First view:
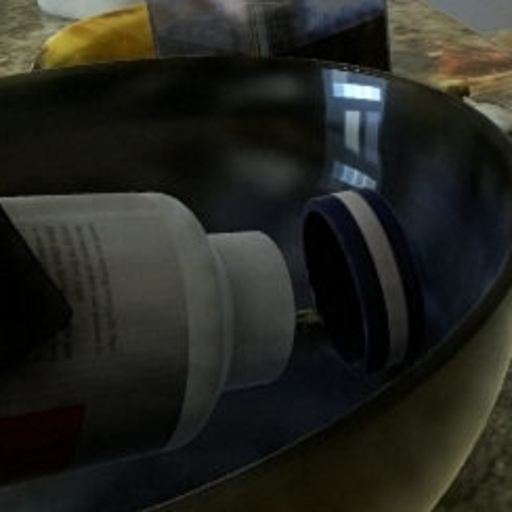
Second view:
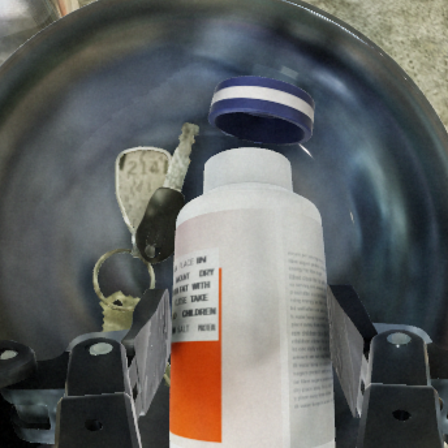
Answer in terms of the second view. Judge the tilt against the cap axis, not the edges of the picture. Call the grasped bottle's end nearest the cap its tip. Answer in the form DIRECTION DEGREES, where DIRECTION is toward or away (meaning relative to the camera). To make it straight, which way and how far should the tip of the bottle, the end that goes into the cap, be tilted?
toward 16
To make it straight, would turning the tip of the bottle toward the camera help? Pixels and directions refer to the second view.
Yes
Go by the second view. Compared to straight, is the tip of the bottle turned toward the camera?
No
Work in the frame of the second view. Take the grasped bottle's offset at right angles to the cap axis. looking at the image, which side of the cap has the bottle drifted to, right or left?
left
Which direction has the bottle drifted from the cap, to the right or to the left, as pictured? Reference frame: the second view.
It has drifted to the left.
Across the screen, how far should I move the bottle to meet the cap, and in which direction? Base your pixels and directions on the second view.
1.8 mm to the right
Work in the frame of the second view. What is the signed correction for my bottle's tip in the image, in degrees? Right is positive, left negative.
10°
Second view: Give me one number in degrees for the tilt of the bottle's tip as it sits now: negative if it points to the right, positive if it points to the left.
+10°
